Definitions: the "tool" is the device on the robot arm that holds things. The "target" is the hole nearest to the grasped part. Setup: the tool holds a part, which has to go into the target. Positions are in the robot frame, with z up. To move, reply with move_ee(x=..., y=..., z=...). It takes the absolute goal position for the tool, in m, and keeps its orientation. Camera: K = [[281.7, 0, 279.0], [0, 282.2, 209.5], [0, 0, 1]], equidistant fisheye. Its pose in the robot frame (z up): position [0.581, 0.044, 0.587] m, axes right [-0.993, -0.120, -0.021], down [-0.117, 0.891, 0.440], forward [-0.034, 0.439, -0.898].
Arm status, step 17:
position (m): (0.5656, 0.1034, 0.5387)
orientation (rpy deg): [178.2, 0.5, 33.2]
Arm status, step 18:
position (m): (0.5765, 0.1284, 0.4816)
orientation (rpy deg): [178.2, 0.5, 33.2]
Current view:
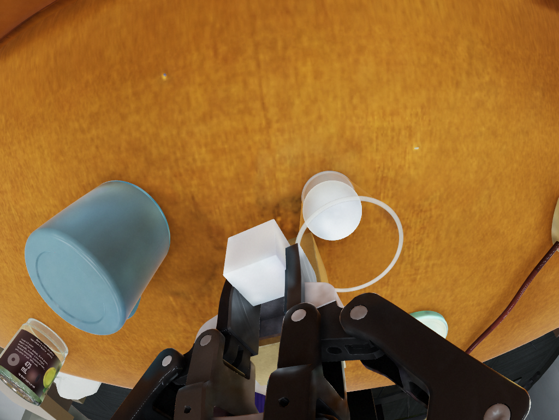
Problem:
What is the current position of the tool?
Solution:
(0.5765, 0.1284, 0.4816)

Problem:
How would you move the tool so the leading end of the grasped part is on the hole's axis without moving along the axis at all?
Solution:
move_ee(x=0.5863, y=0.1336, z=0.4816)
